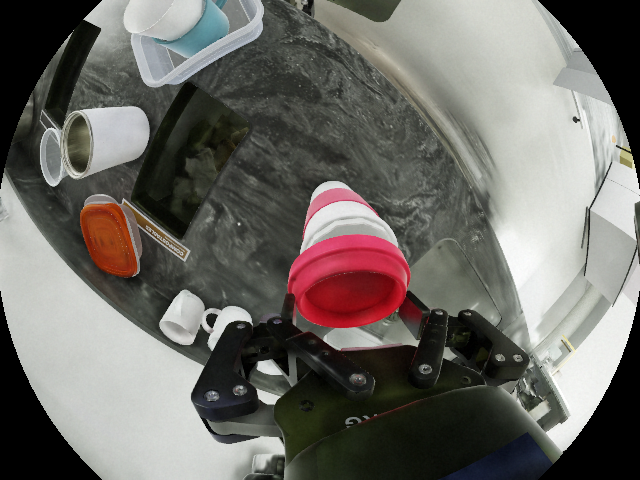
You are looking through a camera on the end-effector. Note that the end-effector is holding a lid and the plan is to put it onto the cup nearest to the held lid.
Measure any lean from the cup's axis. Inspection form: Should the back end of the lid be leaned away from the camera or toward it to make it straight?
The back end should be leaned 13.3° toward the camera.
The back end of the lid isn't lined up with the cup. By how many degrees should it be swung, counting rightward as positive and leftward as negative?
+4.8°
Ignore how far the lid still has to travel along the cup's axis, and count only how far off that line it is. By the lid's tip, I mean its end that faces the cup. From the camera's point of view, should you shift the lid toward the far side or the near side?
The far side
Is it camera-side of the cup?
Yes.
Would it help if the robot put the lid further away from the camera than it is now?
Yes
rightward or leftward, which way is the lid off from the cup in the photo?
leftward
